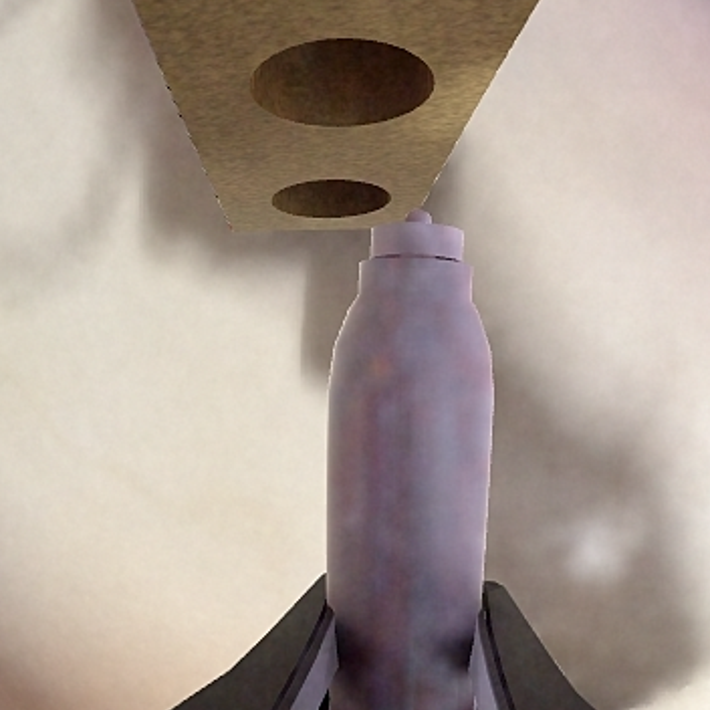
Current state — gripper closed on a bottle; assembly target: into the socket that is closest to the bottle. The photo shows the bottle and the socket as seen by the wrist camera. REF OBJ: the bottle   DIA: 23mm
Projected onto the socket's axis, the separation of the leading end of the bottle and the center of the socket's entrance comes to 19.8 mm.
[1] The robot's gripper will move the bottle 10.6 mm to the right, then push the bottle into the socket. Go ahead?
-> Not yet. That move goes the wrong way. Swing the bottle's tail end 4° to the right and 6° nearer to the camera, pivoting on its leading end. Shift the bottle 10.6 mm to the left. Then guide it straight in.
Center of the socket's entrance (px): [342, 88]
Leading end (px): [418, 208]
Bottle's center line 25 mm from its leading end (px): [411, 387]
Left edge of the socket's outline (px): [250, 94]
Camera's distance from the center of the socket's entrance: 9.5 cm
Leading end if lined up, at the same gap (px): [342, 211]
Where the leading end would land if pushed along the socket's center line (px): [413, 85]
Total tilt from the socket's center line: 7°
